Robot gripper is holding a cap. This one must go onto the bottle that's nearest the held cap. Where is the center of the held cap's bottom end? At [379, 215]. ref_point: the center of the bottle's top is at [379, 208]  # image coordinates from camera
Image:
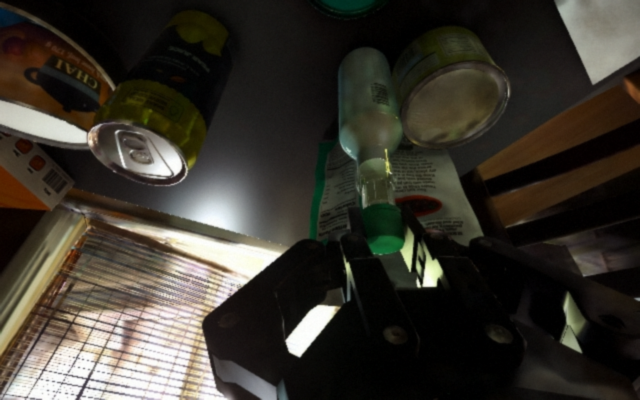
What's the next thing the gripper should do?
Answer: Move the cap 6.9 mm away from the camera. Then guide it straight on.
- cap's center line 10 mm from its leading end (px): [381, 229]
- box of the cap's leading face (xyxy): [359, 203, 401, 225]
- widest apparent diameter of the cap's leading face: 43 px
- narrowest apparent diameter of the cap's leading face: 22 px
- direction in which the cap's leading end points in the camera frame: [0.02, -0.81, 0.59]
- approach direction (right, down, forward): [0.03, -0.81, 0.59]
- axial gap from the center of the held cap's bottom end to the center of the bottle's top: 9.1 mm
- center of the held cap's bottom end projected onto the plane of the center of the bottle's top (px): [378, 202]
